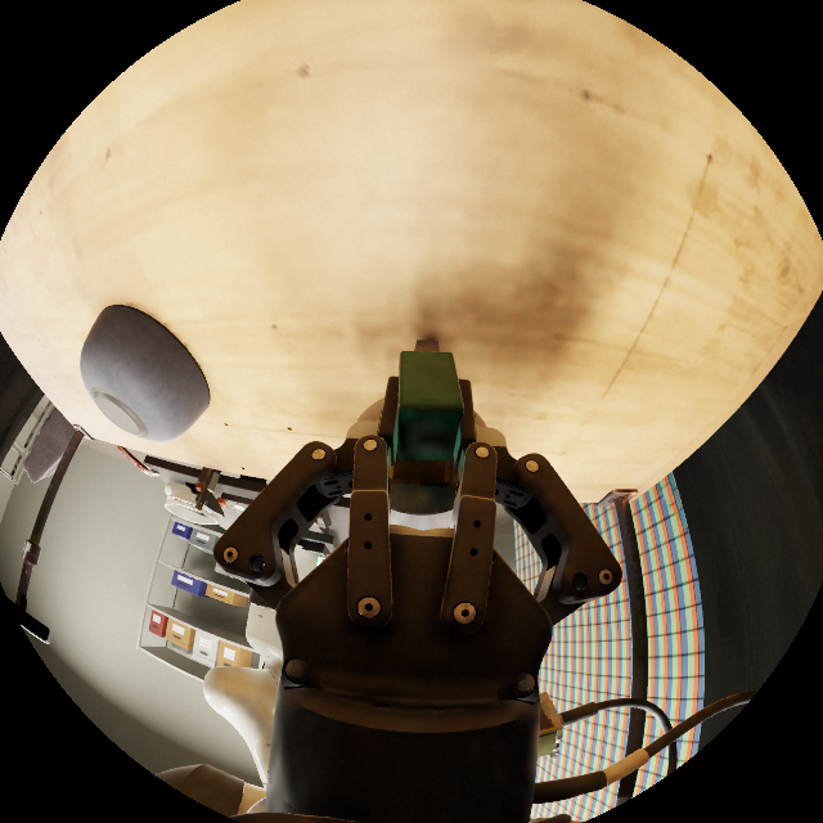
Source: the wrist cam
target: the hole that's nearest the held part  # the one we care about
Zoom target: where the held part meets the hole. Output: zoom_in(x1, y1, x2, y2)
zoom_in(350, 360, 520, 530)
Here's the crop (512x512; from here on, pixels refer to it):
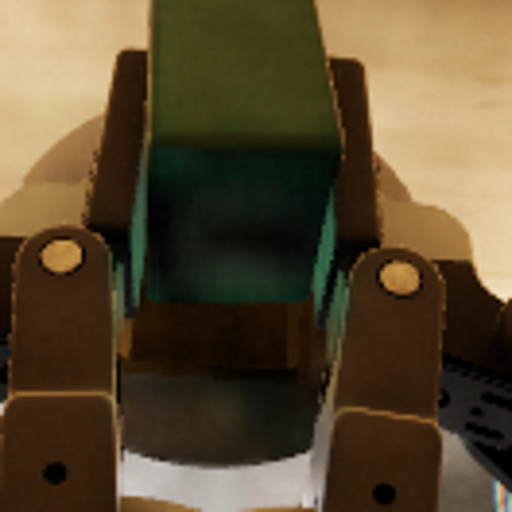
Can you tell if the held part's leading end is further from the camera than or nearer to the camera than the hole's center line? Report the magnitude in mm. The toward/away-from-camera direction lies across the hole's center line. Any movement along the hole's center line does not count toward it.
Further, 6.1 mm
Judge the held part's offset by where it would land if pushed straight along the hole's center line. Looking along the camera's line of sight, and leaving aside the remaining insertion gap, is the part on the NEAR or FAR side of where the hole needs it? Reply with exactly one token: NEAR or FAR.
FAR
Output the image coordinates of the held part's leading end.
(223, 212)
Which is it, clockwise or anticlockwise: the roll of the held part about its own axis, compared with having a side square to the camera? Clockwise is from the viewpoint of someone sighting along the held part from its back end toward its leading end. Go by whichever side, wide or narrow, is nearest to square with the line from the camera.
Anticlockwise
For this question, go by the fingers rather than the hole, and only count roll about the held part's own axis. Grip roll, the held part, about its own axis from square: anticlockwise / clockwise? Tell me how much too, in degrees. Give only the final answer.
Anticlockwise, 5.1°
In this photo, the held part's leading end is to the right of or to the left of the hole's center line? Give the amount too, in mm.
Right, 0.8 mm
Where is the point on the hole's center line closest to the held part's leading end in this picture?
(216, 242)
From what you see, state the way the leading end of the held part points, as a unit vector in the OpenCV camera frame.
[-0.04, 0.69, 0.72]
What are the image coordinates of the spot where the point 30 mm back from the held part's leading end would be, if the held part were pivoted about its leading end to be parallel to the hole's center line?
(232, 93)
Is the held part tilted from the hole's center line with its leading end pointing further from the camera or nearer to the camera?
Nearer
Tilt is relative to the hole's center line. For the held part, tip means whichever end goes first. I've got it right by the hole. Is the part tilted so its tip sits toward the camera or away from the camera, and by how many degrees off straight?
Tip toward the camera, 5.5°
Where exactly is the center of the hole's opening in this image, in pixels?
(215, 253)
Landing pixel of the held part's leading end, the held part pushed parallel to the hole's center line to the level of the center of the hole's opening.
(222, 223)
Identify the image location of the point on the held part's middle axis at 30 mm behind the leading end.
(237, 79)
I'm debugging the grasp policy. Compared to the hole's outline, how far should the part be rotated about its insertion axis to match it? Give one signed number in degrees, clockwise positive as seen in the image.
5.0°
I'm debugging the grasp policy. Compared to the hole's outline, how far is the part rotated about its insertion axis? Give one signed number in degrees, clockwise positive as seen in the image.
-5.0°
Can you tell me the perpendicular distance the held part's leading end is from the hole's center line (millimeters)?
6.1 mm
